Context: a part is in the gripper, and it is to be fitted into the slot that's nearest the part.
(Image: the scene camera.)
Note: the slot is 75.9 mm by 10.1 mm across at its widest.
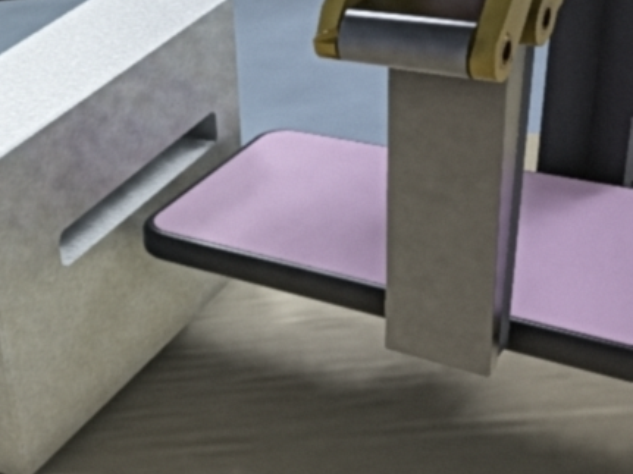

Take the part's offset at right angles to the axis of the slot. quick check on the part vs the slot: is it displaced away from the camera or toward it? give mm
away from the camera, 25 mm
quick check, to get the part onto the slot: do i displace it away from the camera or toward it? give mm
toward the camera, 25 mm
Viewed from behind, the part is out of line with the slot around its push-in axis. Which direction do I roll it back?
Counterclockwise
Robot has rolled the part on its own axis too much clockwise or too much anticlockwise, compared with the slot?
clockwise
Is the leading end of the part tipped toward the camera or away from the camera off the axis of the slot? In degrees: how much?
0°
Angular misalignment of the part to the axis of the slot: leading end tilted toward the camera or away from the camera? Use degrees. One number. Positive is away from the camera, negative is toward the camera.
0
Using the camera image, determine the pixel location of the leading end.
(203, 185)
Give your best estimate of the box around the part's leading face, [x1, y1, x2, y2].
[136, 128, 262, 248]
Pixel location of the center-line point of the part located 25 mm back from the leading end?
(288, 203)
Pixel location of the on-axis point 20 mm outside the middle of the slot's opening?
(213, 198)
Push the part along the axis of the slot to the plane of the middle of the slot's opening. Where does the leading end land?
(192, 183)
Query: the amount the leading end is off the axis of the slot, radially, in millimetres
26
